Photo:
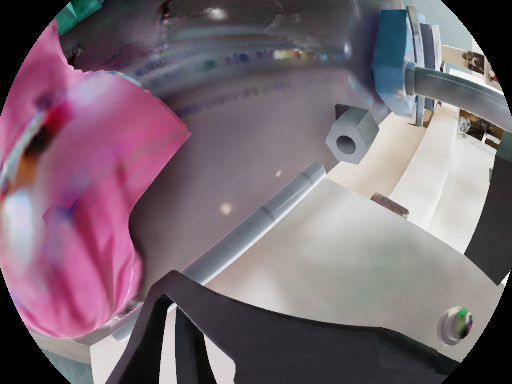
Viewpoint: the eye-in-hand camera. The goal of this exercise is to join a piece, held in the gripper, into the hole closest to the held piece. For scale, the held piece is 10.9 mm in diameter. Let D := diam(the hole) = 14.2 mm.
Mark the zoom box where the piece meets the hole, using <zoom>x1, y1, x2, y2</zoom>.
<zoom>280, 90, 410, 220</zoom>
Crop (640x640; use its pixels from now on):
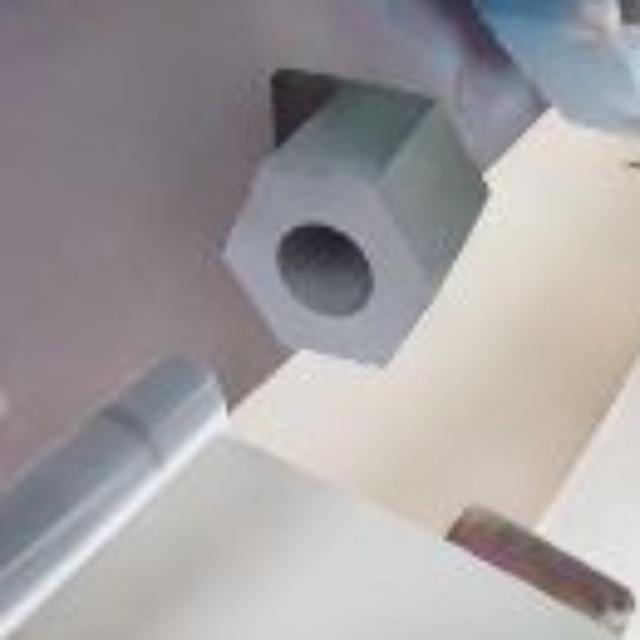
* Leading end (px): (189, 390)
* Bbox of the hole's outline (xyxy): [276, 223, 373, 317]
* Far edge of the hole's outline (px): (299, 302)
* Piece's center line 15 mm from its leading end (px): (109, 464)
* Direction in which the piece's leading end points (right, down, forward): [0.73, -0.58, 0.35]
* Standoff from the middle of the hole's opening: 30 mm
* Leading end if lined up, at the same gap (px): (222, 399)
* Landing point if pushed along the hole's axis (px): (295, 265)
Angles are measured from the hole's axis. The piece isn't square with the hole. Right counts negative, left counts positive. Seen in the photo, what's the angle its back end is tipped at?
4°
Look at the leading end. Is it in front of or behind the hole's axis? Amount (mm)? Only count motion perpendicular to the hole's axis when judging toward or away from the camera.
Behind, 3 mm
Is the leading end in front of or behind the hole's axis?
Behind
